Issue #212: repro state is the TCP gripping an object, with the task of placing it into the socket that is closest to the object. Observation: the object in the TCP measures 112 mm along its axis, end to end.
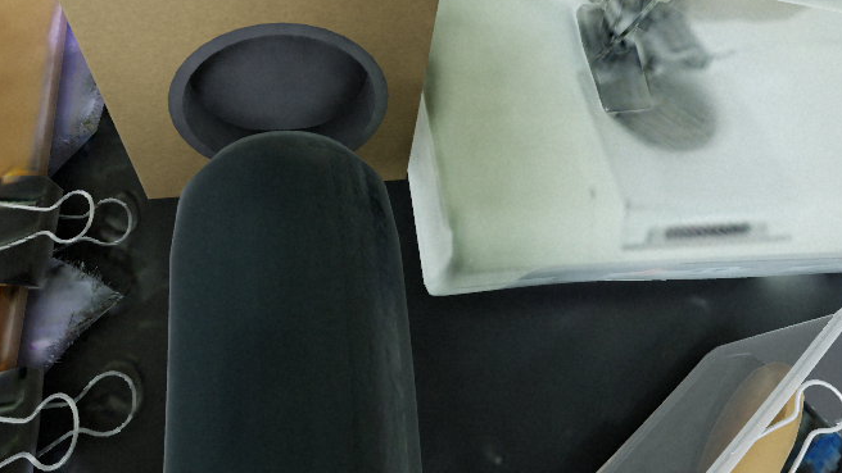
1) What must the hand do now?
Move the object 6.3 mm toward the viewer. Then guide it straight in.
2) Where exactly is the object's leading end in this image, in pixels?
[284, 178]
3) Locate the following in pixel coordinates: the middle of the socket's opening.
[281, 109]
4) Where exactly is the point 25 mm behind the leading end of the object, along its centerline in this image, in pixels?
[286, 268]
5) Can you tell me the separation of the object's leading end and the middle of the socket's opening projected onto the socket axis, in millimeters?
19.0
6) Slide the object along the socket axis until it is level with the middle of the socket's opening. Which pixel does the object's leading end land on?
[282, 124]
